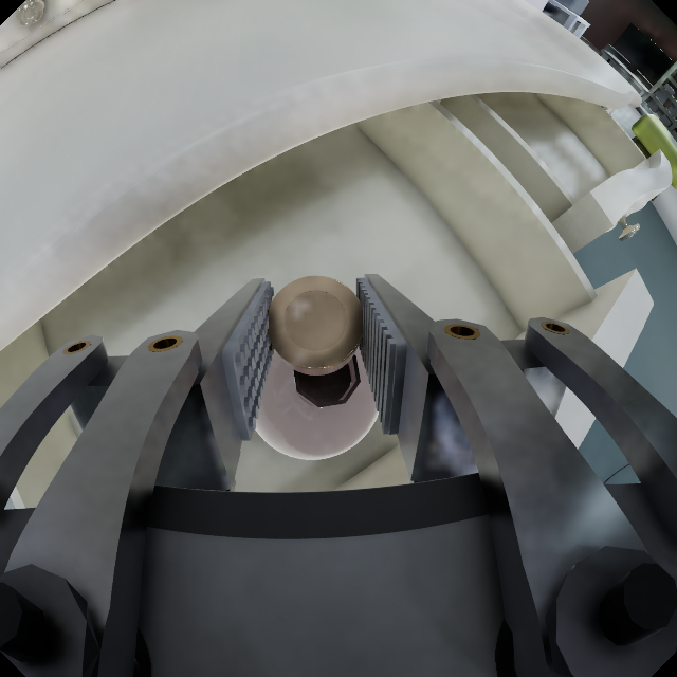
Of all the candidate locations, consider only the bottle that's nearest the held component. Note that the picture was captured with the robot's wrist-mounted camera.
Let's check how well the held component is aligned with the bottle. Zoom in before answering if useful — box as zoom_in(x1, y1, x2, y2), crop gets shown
zoom_in(210, 220, 430, 440)
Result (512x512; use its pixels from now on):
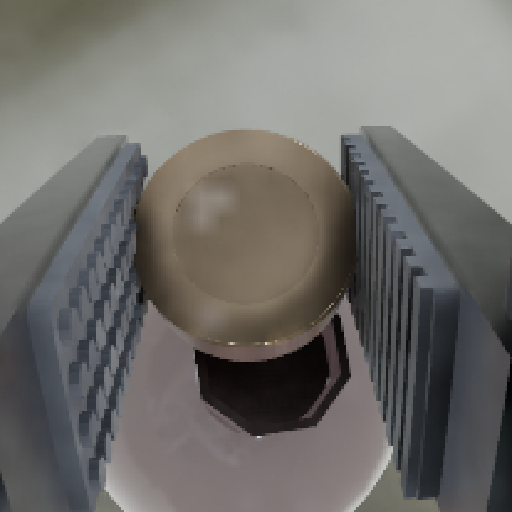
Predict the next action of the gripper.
Tilt the held component's back end 5.2 deg right, pivoting on its lower end. Move the held component 4.0 mm right and 13.2 mm down in the image. Then slide it straight on.
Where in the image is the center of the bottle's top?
(271, 356)
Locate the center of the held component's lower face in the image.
(248, 261)
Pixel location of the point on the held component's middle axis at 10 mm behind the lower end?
(246, 242)
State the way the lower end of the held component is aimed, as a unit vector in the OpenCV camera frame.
[-0.04, 0.23, 0.97]
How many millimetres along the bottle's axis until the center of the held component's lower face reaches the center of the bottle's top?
Can't tell exactly when looking along the axis: probably 0 to 11 mm. A look from the side would help.
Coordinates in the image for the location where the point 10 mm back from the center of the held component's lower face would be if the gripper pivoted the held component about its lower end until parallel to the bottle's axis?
(253, 242)
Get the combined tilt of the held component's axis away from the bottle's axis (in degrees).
5.2
